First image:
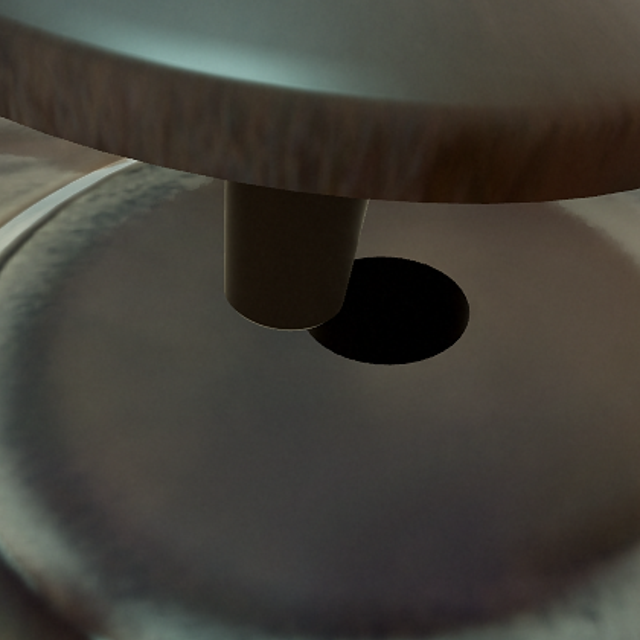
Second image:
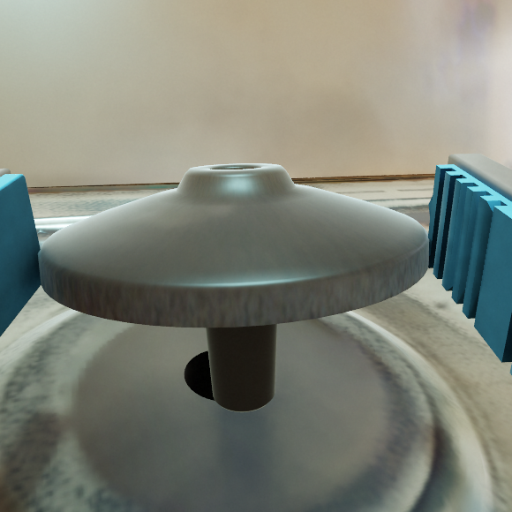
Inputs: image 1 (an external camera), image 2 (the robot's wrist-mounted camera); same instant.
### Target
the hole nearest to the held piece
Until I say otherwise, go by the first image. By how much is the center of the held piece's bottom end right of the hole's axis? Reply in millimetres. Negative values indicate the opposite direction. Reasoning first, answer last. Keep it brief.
Leading end at (283,298), hole at (384,306)
Gap along the axis ≈ 3.1 mm
Pushed straight in, it lands at (284,317)
Its miss has a component of 99.9 px left
Scale that way ≈ 7.99 px/mm
Offset = 99.9 / 7.99 = 12.5 mm
=> -12.5
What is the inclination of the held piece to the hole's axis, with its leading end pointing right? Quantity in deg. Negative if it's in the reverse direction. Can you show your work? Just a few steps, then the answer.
Leading end at (283,298)
30 mm back along its center line: (313,54)
If it were straight, that would be at (268,60)
The difference has a component of 44.5 px right
At about 10.05 px/mm, that's 44.5 / 10.05 = 4.4 mm
Its back end leans asin(4.4 / 30) = 8° that way, so its leading end points left
=> -8
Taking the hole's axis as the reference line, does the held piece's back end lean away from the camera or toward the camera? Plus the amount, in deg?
away, 5°
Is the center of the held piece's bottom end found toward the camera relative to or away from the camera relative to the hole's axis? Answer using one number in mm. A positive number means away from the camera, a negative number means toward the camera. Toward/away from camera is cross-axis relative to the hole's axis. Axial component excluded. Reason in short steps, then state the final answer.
The first image: leading end at (283,298), hole at (384,306)
The second image: leading end at (244,395), hole at (225,373)
Let g be the gap along the axis, d the offset away from the first image's camera, and s the offset to the right in the first image
s ≈ -12.5 mm
In the first image it looks 0.5 mm out along the axis: 0.77 g + 0.63 d + 0.05 s = 0.5
In the second image it looks 4.8 mm across the axis (right is positive): -0.97 d - 0.24 s = 4.8
Solving: g = 3.0 mm, d = -1.9 mm
=> -1.9
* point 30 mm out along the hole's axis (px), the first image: (393,80)
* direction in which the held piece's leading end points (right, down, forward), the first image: [-0.13, 0.80, 0.59]
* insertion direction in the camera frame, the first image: [0.02, 0.75, 0.66]
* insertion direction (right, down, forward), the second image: [-0.09, 0.96, 0.26]
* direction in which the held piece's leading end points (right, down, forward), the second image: [0.03, 0.99, 0.15]
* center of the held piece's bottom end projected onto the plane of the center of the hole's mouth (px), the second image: (243,406)
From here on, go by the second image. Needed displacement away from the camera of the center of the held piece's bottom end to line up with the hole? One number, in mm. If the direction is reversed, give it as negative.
11.6
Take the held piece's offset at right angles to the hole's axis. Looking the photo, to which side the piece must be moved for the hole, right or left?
Left
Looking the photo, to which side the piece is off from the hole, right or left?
Right
